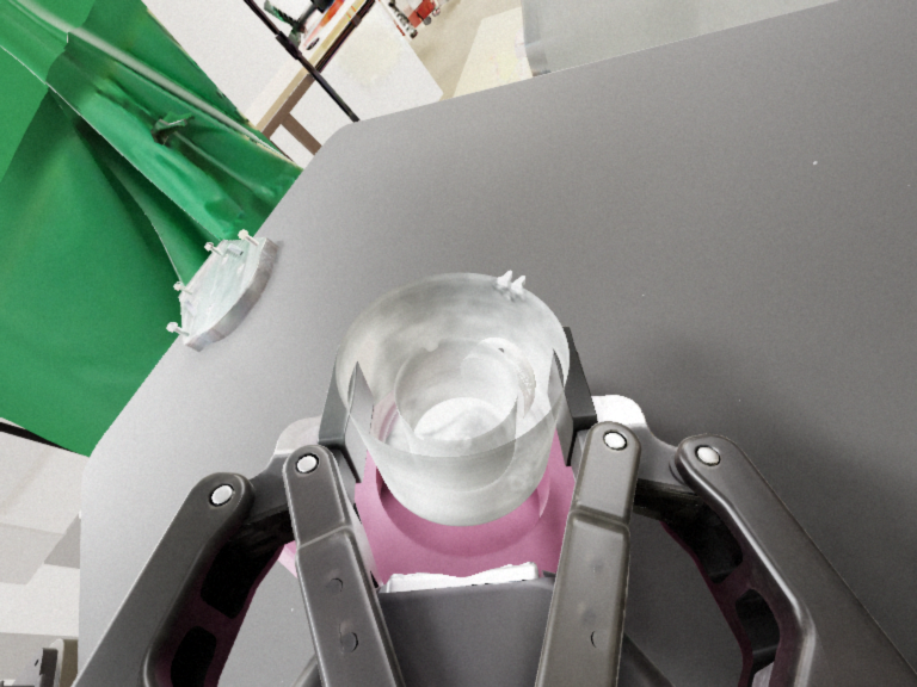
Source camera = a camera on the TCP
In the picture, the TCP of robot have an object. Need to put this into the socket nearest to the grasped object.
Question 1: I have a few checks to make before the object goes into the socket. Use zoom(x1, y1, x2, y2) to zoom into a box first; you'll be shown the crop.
zoom(270, 230, 690, 650)
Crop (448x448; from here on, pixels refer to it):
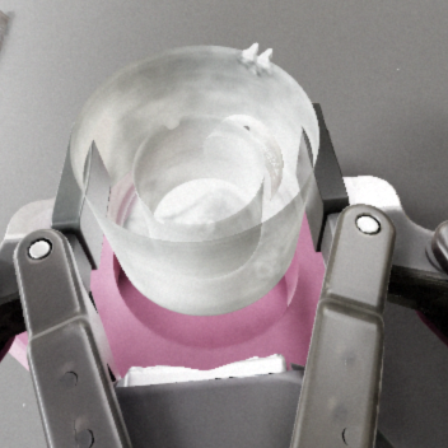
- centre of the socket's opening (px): (206, 253)
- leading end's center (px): (205, 224)
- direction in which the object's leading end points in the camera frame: [0.07, 0.64, 0.76]
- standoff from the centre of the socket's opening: 0.007 m
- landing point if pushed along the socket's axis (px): (204, 236)
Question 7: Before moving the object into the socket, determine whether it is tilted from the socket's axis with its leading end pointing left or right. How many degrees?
right, 6.4°
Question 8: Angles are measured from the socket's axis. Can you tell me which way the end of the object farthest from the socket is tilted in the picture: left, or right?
Left
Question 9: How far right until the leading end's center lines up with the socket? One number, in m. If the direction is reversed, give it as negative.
0.001
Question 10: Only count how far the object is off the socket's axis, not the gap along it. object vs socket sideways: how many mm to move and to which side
1 mm, right
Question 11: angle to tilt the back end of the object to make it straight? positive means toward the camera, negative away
-7.3°
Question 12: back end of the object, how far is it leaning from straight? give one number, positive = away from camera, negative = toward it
-7.3°
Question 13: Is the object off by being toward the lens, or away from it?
Away from the lens, 6 mm.
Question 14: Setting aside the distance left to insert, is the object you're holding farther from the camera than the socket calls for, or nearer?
Farther
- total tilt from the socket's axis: 9.7°
